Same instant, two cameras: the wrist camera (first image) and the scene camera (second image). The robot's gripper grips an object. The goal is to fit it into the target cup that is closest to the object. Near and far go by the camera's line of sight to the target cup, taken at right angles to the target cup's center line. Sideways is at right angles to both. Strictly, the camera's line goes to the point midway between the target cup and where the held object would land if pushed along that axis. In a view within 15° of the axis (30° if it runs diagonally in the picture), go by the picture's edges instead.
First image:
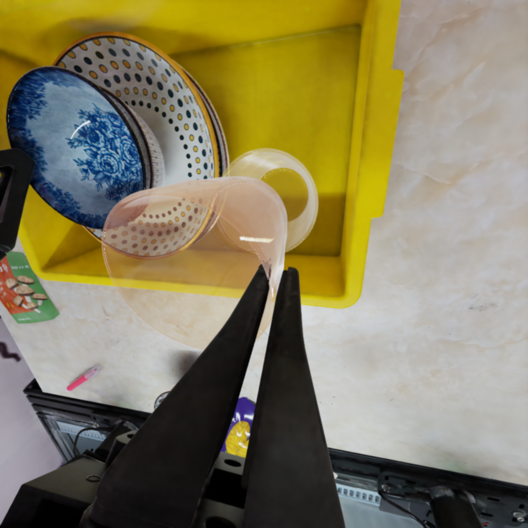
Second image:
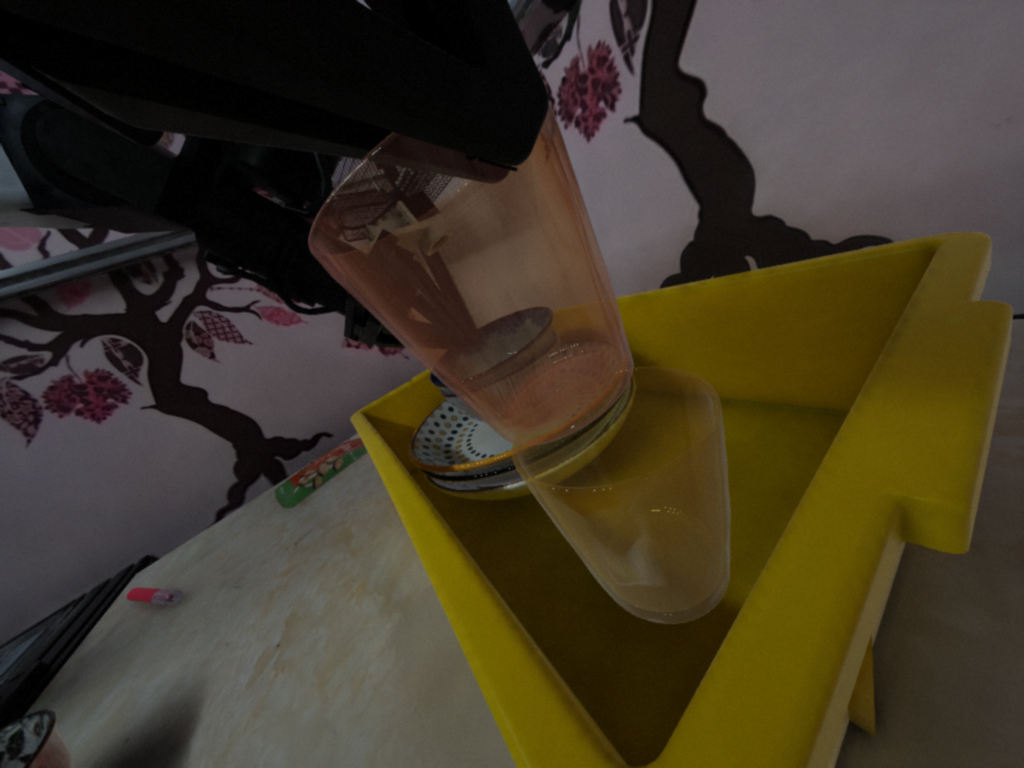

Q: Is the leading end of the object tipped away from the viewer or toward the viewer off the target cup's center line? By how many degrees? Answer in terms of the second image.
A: away, 4°
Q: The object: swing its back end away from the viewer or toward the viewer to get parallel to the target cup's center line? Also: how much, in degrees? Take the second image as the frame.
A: away, 4°
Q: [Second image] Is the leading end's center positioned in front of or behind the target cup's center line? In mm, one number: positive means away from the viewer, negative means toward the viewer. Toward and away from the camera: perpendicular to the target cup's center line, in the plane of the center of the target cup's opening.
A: 3.7
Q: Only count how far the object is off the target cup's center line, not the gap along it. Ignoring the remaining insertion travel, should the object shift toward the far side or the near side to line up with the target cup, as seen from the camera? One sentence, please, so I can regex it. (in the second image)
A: It should shift toward the near side.
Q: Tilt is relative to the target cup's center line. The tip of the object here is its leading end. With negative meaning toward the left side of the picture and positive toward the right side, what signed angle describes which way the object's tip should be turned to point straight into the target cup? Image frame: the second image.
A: -8°
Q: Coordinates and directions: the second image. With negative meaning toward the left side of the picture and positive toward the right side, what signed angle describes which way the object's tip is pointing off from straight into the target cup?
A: +8°
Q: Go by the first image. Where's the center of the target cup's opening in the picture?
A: (264, 206)
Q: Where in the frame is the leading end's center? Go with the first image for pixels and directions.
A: (247, 218)
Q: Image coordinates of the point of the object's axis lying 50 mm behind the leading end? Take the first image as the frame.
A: (220, 246)
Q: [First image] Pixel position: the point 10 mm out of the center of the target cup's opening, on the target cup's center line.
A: (261, 208)
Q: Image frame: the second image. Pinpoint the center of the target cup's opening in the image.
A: (602, 415)
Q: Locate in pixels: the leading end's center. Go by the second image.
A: (562, 393)
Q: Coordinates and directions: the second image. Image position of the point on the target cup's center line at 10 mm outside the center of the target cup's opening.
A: (594, 396)
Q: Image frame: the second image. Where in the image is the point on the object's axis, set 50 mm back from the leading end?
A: (496, 290)
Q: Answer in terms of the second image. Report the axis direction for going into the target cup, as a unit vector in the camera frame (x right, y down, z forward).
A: [0.41, 0.85, 0.33]
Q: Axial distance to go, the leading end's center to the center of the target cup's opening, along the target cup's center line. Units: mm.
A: 14.9 mm
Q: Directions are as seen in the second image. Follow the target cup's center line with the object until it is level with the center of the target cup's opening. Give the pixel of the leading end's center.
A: (574, 421)
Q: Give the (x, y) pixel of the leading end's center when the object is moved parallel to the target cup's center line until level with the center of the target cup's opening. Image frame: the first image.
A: (253, 215)
